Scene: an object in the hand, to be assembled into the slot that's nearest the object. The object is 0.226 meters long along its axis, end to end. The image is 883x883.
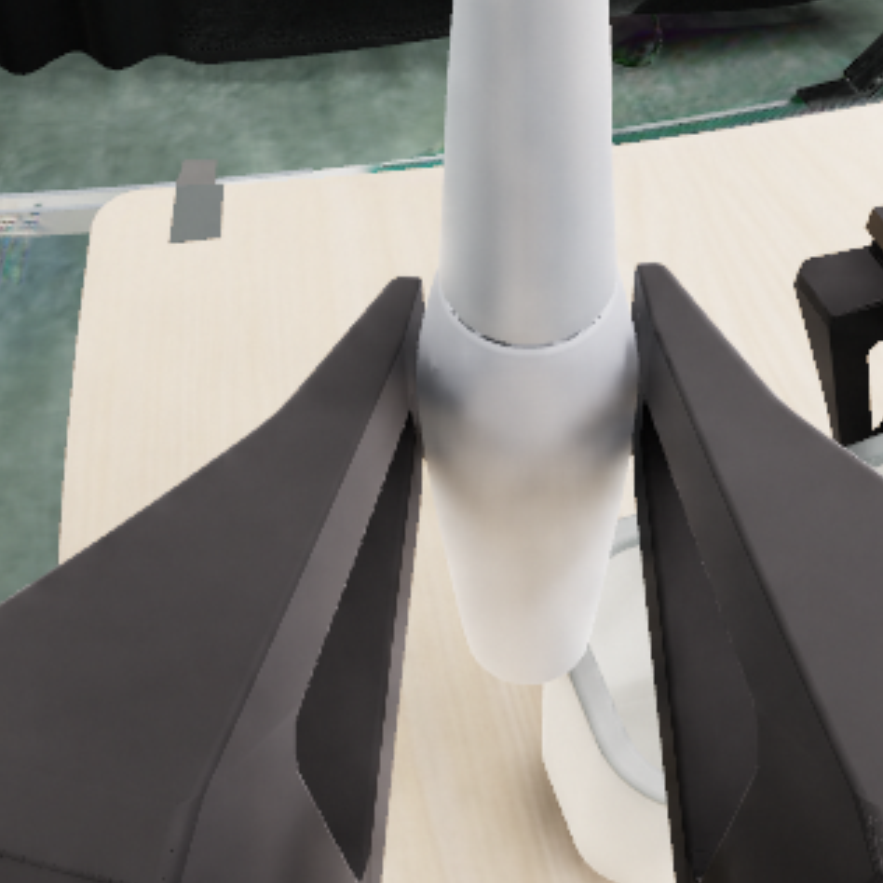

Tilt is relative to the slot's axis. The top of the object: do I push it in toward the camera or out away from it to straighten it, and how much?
Out away from the camera, 12 degrees
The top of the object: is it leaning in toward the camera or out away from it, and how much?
In toward the camera, 12 degrees
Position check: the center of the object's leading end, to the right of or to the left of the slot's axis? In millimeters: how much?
29.4 mm left
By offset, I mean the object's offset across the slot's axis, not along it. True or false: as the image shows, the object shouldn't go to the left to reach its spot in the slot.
True
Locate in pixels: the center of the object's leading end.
(527, 631)
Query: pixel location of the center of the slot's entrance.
(669, 659)
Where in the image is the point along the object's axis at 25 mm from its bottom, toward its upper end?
(527, 604)
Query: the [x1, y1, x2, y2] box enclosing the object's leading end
[467, 578, 588, 685]
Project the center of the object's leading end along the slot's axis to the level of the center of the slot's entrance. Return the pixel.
(526, 651)
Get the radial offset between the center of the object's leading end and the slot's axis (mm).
29.6
